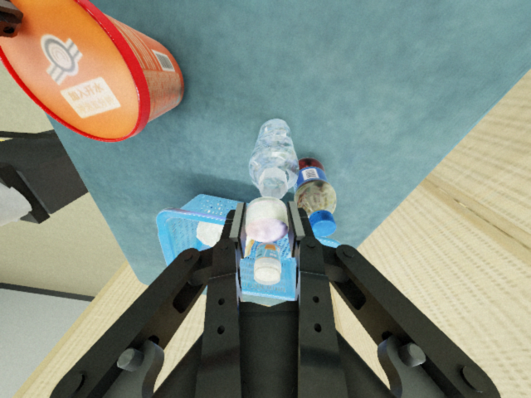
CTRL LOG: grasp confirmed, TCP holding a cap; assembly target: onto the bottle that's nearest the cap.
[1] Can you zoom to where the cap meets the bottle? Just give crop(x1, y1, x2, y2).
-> crop(220, 150, 320, 250)
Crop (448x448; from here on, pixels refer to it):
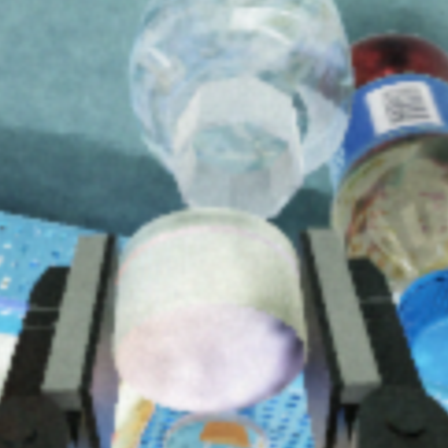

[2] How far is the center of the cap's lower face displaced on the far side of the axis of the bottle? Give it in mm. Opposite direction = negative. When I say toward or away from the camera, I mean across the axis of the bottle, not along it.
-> 6.4

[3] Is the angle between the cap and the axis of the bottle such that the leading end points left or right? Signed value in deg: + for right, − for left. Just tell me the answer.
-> -4.6

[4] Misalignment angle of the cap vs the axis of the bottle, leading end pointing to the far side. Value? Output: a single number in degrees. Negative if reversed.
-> -7.5

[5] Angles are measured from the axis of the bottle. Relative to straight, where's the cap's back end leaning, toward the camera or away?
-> It's leaning away from the camera.
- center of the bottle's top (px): [237, 172]
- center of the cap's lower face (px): [208, 270]
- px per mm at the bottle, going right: 5.0
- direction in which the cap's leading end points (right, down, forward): [-0.02, -0.70, 0.71]
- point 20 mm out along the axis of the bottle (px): [235, 233]
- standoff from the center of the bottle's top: 23.1 mm
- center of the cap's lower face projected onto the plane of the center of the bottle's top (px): [214, 196]
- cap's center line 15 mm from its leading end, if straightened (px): [203, 331]
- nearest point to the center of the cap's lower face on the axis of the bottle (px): [235, 244]
